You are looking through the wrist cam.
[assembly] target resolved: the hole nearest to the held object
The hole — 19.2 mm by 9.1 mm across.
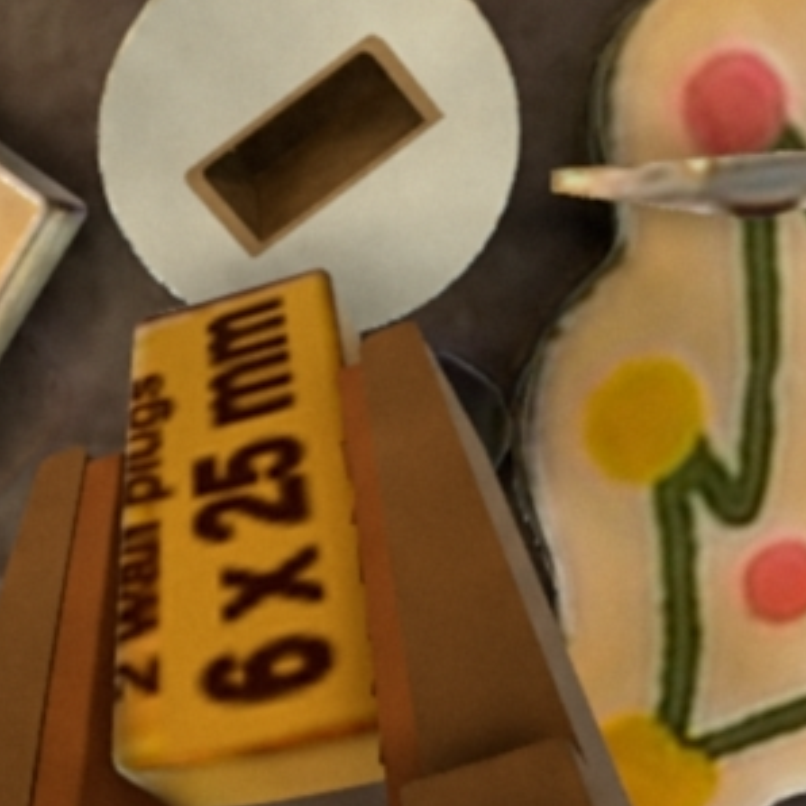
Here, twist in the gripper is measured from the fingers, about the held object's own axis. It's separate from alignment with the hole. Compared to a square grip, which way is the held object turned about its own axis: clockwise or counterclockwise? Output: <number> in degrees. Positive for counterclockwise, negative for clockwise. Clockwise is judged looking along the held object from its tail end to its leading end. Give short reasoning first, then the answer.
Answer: Across its leading end, its midline runs from (150, 346) to (343, 290)
Square in the fingers, that would run from (156, 354) to (339, 281)
So it's rolled about 7° clockwise
Answer: -7

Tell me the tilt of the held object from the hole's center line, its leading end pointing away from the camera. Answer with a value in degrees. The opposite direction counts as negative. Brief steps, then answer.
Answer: Leading end at (245, 319)
30 mm back along its center line: (258, 617)
If it were straight, that would be at (258, 530)
The difference has a component of 97.5 px farther from the camera
At about 12.43 px/mm, that's 97.5 / 12.43 = 7.8 mm
Its tail end leans asin(7.8 / 30) = 15° that way, so its leading end points closer to the camera
Answer: -15

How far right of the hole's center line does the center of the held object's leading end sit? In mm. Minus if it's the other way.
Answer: -8.2

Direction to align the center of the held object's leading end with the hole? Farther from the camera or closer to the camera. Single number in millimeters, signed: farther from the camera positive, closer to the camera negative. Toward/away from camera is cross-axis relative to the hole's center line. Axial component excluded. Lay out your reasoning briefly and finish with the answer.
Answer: Leading end at (245, 319), hole at (313, 146)
Gap along the axis ≈ 9.4 mm
Pushed straight in, it lands at (243, 277)
Its miss has a component of 119.4 px farther from the camera
Scale that way ≈ 10.28 px/mm
Offset = 119.4 / 10.28 = 11.6 mm
Answer: -11.6

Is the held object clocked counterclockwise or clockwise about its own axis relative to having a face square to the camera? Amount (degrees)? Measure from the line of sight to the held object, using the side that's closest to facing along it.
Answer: counterclockwise, 19°

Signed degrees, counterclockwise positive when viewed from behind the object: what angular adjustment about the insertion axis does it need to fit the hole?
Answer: +18
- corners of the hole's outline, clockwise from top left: (198, 171), (368, 43), (426, 120), (259, 245)
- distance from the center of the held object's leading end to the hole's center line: 14.2 mm
